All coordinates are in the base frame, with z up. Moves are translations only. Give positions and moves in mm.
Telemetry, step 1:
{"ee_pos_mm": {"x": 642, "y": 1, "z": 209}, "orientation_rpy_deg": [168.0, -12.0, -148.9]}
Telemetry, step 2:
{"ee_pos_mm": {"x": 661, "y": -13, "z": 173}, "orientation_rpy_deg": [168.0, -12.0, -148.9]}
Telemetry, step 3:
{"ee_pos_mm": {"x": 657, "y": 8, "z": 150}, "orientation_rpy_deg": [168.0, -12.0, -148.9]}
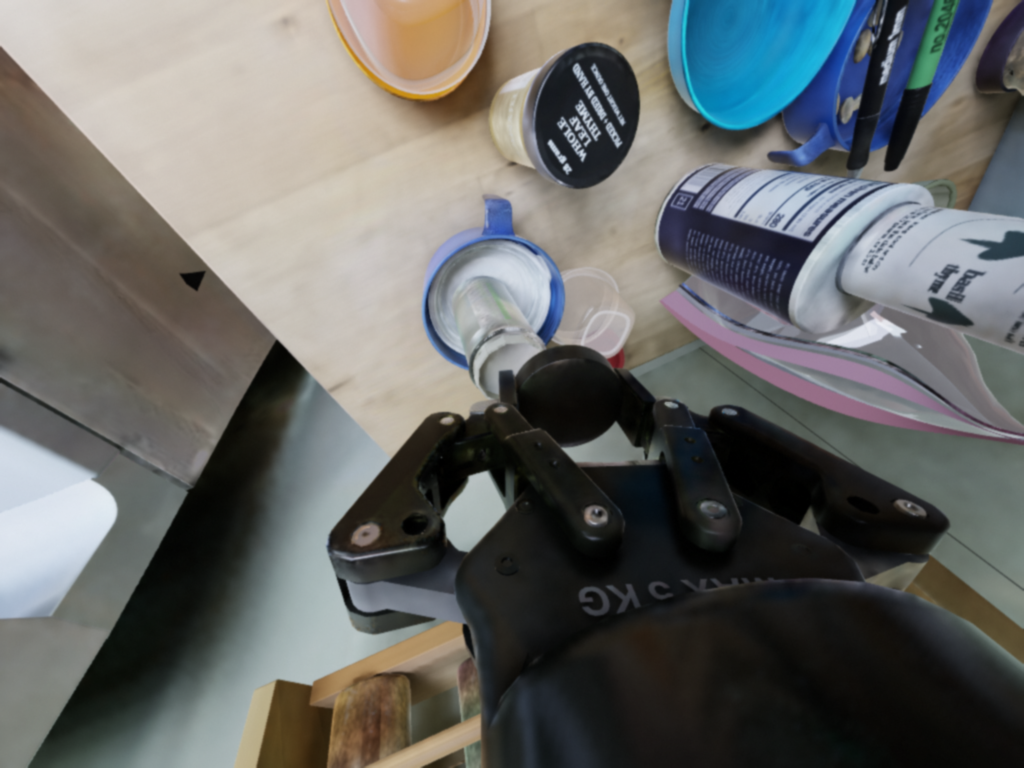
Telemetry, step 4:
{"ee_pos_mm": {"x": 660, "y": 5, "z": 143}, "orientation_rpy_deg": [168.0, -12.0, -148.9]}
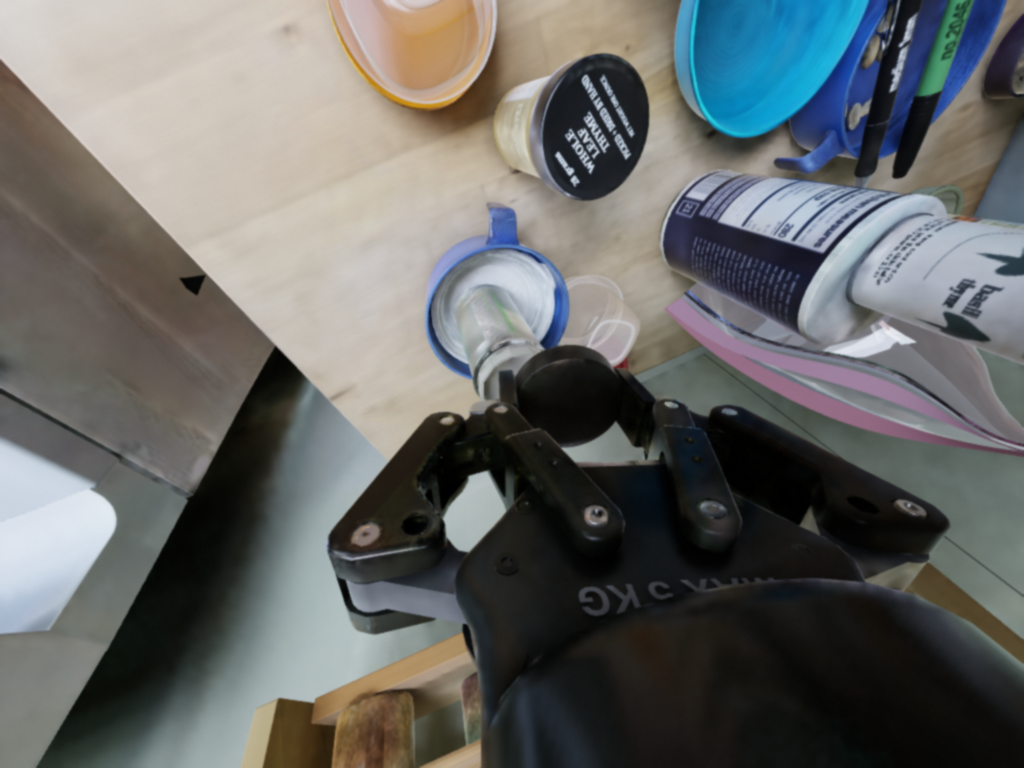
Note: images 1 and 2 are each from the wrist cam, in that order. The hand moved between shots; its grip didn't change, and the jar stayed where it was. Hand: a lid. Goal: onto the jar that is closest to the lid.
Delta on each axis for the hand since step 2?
{"x": -1, "y": 18, "z": -30}
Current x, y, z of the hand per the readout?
{"x": 660, "y": 5, "z": 143}
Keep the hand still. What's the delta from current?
{"x": 0, "y": 0, "z": 0}
